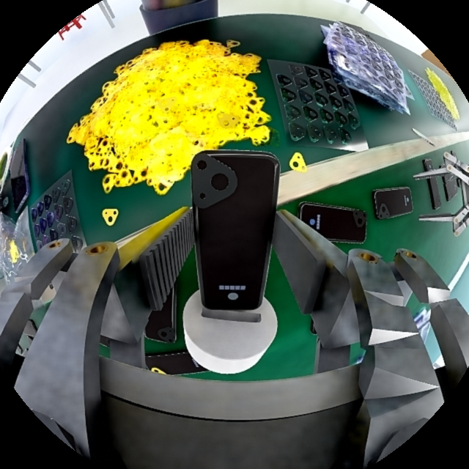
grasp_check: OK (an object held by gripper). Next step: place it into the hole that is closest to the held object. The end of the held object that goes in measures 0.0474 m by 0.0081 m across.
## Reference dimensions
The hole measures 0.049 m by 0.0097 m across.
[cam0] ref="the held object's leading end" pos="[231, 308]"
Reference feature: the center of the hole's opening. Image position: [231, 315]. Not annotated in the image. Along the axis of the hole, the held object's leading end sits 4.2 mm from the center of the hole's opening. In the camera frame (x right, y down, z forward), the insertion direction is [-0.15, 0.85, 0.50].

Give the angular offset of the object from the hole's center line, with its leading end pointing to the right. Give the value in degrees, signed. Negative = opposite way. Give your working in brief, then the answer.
Leading end at [231, 308]
50 mm back along its center line: [233, 256]
If it were straight, that would be at [242, 260]
The difference has a component of 10.7 px to the left
At about 1.58 px/mm, that's 10.7 / 1.58 = 6.8 mm
Its back end leans asin(6.8 / 50) = 8° that way, so its leading end points to the right
Answer: 8

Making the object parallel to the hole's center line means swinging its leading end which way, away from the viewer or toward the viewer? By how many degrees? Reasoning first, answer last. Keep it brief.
Leading end at [231, 308]
50 mm back along its center line: [233, 256]
If it were straight, that would be at [242, 260]
The difference has a component of 2.3 px away from the viewer
At about 0.96 px/mm, that's 2.3 / 0.96 = 2.4 mm
Its back end leans asin(2.4 / 50) = 3° that way, so its leading end points toward the viewer
Answer: 3° away

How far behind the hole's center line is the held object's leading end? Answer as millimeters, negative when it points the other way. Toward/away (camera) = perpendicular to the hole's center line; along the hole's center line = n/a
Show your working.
Leading end at [231, 308], hole at [231, 315]
Gap along the axis ≈ 4.2 mm
Pushed straight in, it lands at [230, 311]
Its miss has a component of 4.5 px away from the viewer
Scale that way ≈ 0.98 px/mm
Offset = 4.5 / 0.98 = 4.6 mm
Answer: 4.6
